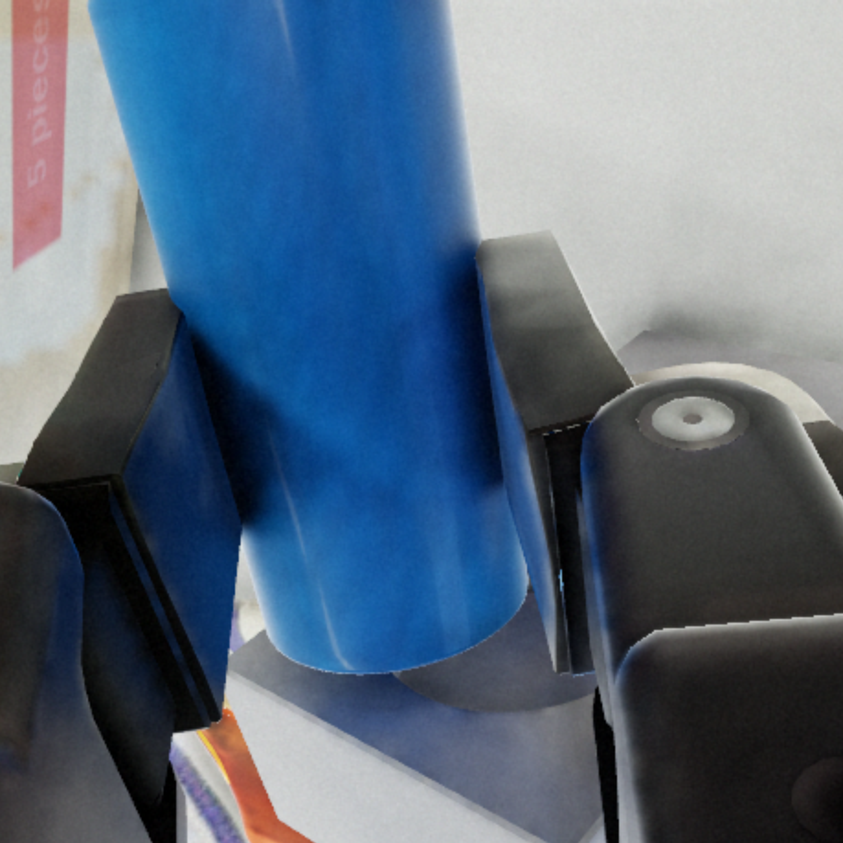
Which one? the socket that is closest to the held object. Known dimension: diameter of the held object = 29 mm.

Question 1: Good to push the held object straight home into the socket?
No. Swing the held object's tail end 9° to the near side, pivoting on its leading end. Shift the held object 13.3 mm right and 1.9 mm to the far side. Then slide it straight in.
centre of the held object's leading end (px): (397, 601)
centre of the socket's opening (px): (519, 606)
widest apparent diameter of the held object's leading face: 265 px
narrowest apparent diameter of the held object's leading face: 129 px
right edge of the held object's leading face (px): (527, 578)
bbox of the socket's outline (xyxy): [375, 521, 668, 712]
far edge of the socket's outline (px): (496, 526)
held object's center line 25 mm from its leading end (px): (352, 383)
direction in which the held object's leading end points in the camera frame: [0.15, 0.86, 0.48]
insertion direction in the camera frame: [0.16, 0.78, 0.61]
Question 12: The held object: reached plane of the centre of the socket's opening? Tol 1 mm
no
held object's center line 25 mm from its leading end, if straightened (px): (346, 399)
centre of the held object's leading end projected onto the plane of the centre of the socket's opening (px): (407, 640)
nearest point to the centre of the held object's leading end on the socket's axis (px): (513, 567)
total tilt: 9°
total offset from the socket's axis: 13.4 mm
